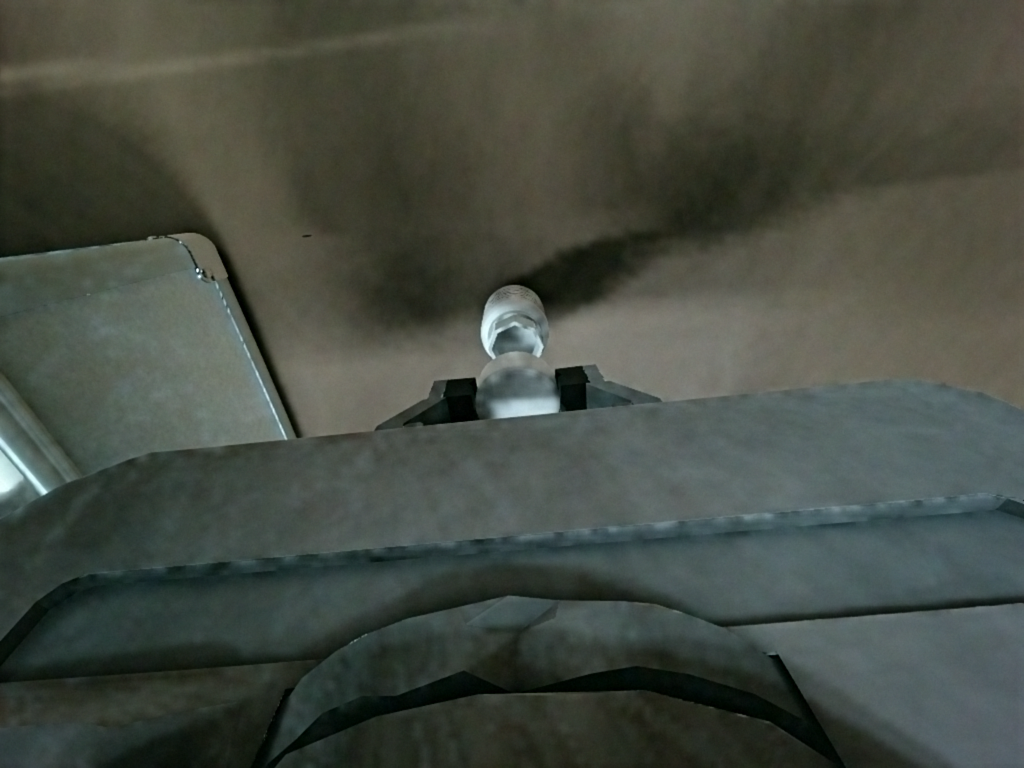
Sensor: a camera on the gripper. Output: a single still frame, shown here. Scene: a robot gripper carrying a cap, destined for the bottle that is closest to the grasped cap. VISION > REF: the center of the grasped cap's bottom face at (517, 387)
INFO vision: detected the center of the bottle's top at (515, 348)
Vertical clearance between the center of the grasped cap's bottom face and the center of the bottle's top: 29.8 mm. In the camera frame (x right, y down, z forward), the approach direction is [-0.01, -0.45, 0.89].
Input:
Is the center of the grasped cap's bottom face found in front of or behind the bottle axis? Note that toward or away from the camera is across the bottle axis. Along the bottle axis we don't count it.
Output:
behind

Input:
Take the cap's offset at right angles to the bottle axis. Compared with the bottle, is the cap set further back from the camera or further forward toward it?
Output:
Further back

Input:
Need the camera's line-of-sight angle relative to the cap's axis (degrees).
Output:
27

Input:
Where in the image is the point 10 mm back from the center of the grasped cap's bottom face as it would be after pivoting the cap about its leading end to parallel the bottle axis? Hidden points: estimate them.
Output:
(517, 400)

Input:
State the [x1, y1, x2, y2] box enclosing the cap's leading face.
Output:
[478, 351, 556, 421]

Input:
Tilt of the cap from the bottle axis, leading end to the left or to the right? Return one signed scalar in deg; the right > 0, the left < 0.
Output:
1

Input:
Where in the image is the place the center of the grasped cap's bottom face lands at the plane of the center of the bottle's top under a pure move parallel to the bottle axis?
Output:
(515, 356)

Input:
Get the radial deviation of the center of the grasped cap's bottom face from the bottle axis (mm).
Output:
4
